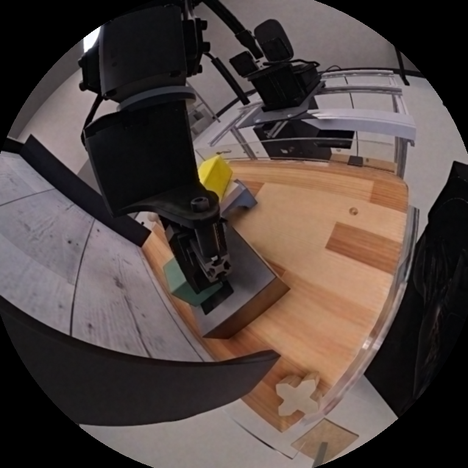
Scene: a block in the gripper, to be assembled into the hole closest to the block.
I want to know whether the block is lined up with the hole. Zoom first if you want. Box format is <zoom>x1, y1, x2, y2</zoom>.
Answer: <zoom>130, 210, 250, 330</zoom>
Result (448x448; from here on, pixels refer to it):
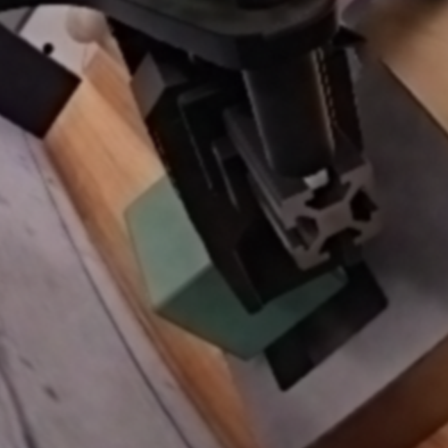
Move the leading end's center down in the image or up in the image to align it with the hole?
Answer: down
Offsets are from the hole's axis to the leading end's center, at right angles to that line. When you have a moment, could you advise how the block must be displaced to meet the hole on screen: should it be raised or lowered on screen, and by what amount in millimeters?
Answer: Lowered, 0.8 mm
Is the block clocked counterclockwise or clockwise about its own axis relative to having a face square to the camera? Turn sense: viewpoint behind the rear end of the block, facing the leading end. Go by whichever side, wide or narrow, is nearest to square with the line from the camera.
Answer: clockwise
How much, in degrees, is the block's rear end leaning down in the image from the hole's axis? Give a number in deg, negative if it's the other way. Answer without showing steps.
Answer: -8
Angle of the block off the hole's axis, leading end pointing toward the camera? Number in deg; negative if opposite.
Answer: -4
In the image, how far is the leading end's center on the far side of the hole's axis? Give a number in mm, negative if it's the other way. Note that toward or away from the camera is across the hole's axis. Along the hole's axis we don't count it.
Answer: 9.0
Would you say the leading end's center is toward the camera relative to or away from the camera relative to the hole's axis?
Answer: away
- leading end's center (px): [272, 276]
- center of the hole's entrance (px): [305, 295]
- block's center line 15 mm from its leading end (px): [231, 247]
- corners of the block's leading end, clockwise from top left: [205, 270], [297, 195], [353, 282], [247, 365]
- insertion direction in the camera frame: [0.53, 0.50, 0.68]
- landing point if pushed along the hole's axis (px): [279, 279]
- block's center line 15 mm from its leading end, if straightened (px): [224, 254]
